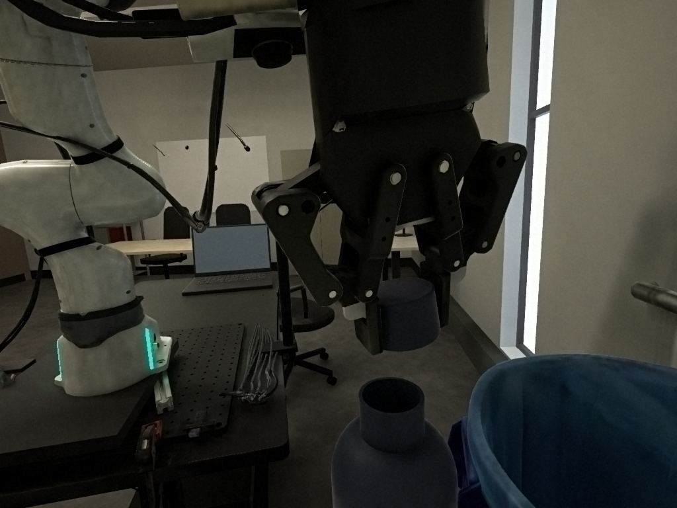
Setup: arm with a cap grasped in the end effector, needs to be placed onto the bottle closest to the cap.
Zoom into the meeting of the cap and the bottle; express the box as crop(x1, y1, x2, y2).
crop(310, 250, 540, 480)
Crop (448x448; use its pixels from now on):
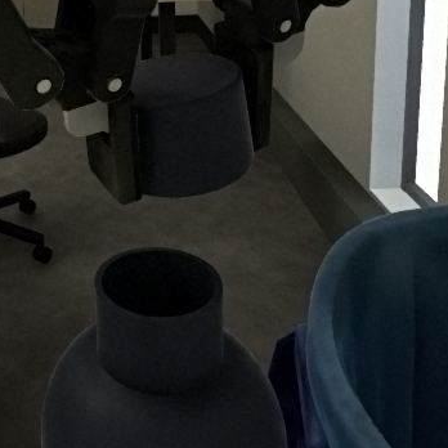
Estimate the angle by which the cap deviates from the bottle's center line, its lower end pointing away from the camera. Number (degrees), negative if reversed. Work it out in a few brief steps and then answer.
Lower end at [183, 162]
20 mm back along its center line: [173, 102]
If it were straight, that would be at [183, 100]
The difference has a component of 1.7 px toward the camera
At about 1.07 px/mm, that's 1.7 / 1.07 = 1.6 mm
Its top leans asin(1.6 / 20) = 5° that way, so its lower end points away from the camera
Answer: 5
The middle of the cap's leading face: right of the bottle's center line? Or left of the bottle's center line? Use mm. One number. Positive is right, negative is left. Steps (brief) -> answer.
Lower end at [183, 162], bottle at [157, 280]
Gap along the axis ≈ 27.4 mm
Pushed straight on, it lands at [184, 244]
Its miss has a component of 27.7 px right
Scale that way ≈ 3.37 px/mm
Offset = 27.7 / 3.37 = 8.2 mm
Answer: 8.2
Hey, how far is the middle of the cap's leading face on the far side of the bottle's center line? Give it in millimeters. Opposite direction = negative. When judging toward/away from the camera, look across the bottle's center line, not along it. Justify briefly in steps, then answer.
Lower end at [183, 162], bottle at [157, 280]
Gap along the axis ≈ 27.4 mm
Pushed straight on, it lands at [184, 244]
Its miss has a component of 38.2 px away from the camera
Scale that way ≈ 1.85 px/mm
Offset = 38.2 / 1.85 = 20.6 mm
Answer: 20.6
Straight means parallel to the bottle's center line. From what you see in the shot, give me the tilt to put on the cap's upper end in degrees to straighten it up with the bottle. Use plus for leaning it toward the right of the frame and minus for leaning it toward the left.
9°
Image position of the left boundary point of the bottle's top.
[94, 277]
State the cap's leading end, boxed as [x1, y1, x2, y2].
[116, 130, 254, 199]
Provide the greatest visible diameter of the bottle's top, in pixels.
128 px
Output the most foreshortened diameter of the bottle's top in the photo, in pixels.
74 px
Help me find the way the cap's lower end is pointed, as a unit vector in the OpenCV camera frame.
[0.21, 0.95, 0.23]
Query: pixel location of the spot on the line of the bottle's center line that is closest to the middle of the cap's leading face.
[155, 191]
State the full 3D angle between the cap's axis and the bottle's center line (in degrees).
10°
